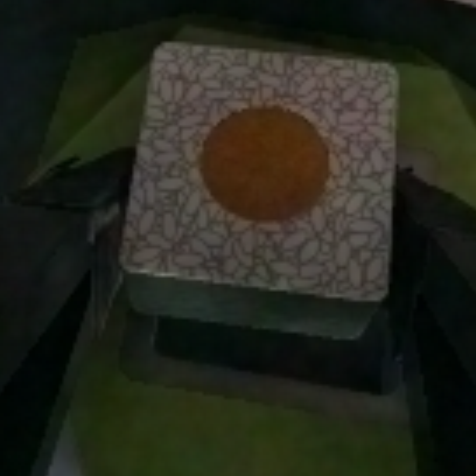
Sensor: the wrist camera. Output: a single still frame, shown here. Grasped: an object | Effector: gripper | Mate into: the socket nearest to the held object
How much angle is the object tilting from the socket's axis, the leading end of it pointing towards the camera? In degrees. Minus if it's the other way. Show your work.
If it were straight, the object would be seen about 23° from end-on
It's seen about 22° from end-on
Its rear end leans 23 - 22 = 1° closer to the camera, so its leading end points farther from the camera
Answer: -1

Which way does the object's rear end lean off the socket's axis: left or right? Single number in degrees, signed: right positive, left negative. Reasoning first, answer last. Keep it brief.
Leading end at x=257, y=216
20 mm back along its center line: x=264, y=164
If it were straight, that would be at x=272, y=164
The difference has a component of 8.2 px left
At about 6.99 px/mm, that's 8.2 / 6.99 = 1.2 mm
Its rear end leans asin(1.2 / 20) = 3° that way, so its leading end points right
Answer: -3

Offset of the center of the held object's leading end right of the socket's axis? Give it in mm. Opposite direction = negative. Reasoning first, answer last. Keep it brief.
Leading end at x=257, y=216, socket at x=288, y=258
Gap along the axis ≈ 8.4 mm
Pushed straight in, it lands at x=251, y=235
Its miss has a component of 42.4 px left
Scale that way ≈ 5.84 px/mm
Offset = 42.4 / 5.84 = 7.3 mm
Answer: -7.3

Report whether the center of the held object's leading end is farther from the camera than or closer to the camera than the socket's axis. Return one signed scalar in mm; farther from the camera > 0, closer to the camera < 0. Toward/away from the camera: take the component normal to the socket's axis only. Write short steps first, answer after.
Leading end at x=257, y=216, socket at x=288, y=258
Gap along the axis ≈ 8.4 mm
Pushed straight in, it lands at x=251, y=235
Its miss has a component of 8.8 px farther from the camera
Scale that way ≈ 5.43 px/mm
Offset = 8.8 / 5.43 = 1.6 mm
Answer: 1.6

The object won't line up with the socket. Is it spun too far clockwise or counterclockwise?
It's spun 2° too far counterclockwise.
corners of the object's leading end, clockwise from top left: x=161, y=104, x=374, y=128, x=363, y=341, x=128, y=314
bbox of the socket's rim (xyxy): [148, 131, 414, 398]
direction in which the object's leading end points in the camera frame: [-0.03, 0.38, 0.92]
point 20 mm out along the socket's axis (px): x=307, y=214
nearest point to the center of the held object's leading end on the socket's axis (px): x=296, y=240
